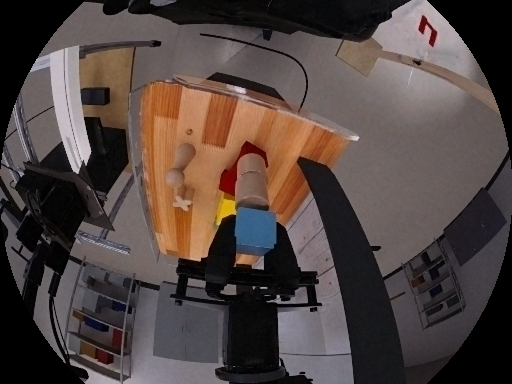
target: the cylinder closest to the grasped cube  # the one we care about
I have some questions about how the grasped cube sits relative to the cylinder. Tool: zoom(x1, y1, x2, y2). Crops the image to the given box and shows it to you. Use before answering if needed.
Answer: zoom(210, 180, 310, 280)
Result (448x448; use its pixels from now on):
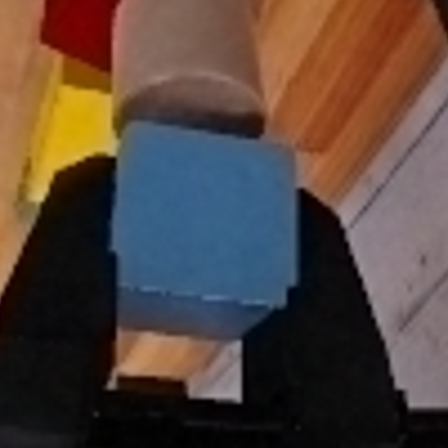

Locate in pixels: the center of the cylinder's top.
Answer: (190, 129)

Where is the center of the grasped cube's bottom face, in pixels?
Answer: (192, 167)

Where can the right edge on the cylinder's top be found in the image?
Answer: (268, 124)

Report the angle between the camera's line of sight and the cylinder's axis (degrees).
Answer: 49.7°

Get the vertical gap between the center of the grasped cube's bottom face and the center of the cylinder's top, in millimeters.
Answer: 5 mm

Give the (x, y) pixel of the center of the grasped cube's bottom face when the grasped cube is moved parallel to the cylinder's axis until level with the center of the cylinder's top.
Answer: (191, 147)

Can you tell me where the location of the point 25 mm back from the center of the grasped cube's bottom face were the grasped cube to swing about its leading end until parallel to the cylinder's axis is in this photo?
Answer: (200, 285)

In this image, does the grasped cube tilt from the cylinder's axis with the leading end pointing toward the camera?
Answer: Yes

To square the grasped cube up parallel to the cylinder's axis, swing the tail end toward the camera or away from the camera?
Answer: Toward

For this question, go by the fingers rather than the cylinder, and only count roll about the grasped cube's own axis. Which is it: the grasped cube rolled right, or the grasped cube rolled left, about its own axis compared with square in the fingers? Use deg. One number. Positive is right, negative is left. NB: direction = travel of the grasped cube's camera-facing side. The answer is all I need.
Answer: +1.0

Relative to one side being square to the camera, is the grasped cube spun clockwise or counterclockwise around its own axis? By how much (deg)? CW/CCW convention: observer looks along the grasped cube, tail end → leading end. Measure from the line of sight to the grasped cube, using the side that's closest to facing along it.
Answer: Clockwise, 11.9°

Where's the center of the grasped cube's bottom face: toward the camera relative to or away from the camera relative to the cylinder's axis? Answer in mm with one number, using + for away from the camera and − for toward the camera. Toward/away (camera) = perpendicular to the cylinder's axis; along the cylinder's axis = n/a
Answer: +5

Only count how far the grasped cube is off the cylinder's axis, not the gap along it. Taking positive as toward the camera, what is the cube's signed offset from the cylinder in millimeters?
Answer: -5 mm

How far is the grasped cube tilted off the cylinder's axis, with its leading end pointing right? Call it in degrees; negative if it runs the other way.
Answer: +6.6

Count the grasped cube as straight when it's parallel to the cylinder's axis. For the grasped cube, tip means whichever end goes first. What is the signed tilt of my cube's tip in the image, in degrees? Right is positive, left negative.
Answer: 6.6°
